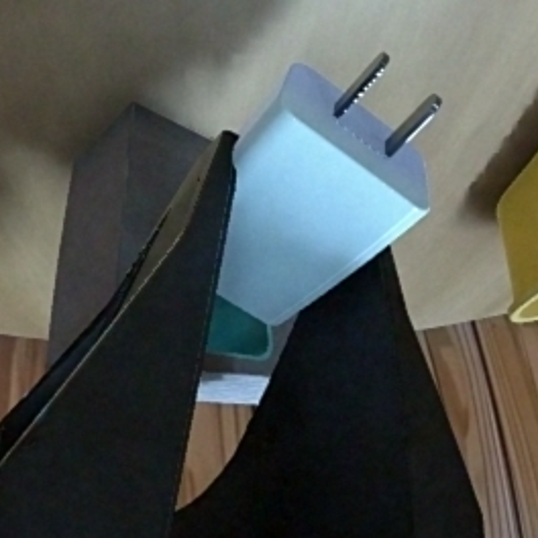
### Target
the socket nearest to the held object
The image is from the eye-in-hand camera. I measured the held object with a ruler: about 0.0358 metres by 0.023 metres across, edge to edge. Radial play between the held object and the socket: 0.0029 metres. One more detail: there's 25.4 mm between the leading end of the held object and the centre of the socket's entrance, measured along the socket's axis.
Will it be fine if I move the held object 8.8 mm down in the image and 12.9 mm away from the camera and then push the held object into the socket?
No. Tilt the held object's back end 10.2° down in the image and 3.5° away from the camera, pivoting on its leading end. Twist it 26.6° counterclockwise, as seen from its back end. Then make that move, and slide it straight in.

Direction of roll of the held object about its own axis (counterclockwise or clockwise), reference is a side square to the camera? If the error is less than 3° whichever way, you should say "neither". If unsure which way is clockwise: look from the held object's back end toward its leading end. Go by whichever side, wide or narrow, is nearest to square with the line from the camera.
Counterclockwise

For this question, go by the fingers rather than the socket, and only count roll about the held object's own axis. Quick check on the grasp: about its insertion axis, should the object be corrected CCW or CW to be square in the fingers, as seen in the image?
CCW

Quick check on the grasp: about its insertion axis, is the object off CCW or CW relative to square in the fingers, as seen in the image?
CW

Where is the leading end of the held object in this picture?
[230, 261]

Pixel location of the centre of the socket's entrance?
[215, 304]

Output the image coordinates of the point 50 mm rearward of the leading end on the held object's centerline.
[370, 124]

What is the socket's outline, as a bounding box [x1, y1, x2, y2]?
[155, 243, 270, 357]

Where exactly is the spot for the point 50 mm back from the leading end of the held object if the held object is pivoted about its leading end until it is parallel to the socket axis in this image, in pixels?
[403, 160]

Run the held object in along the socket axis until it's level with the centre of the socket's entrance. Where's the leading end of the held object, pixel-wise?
[171, 291]

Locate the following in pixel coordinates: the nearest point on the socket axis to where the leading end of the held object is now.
[276, 276]
